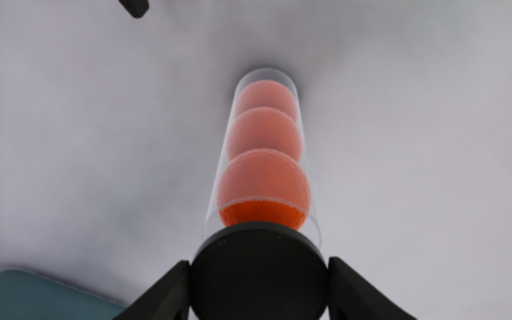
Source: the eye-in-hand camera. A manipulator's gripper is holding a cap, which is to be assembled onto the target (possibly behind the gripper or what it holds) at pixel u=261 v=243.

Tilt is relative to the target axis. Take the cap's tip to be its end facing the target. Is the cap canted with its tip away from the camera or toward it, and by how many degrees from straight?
Tip away from the camera, 15.1°
